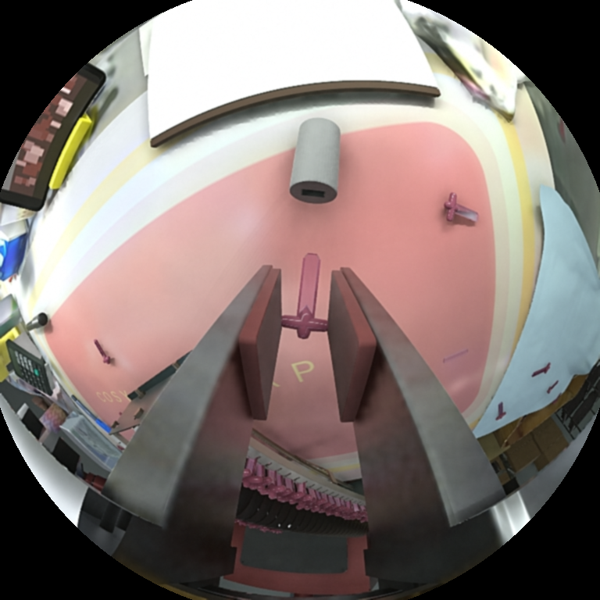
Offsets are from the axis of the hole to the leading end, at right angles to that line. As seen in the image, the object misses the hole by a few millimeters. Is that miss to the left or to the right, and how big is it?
To the right, 2 mm
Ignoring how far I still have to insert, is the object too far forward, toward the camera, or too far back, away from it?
It's too far forward.
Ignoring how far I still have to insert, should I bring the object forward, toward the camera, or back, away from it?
I should bring it back.
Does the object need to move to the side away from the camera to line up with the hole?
Yes
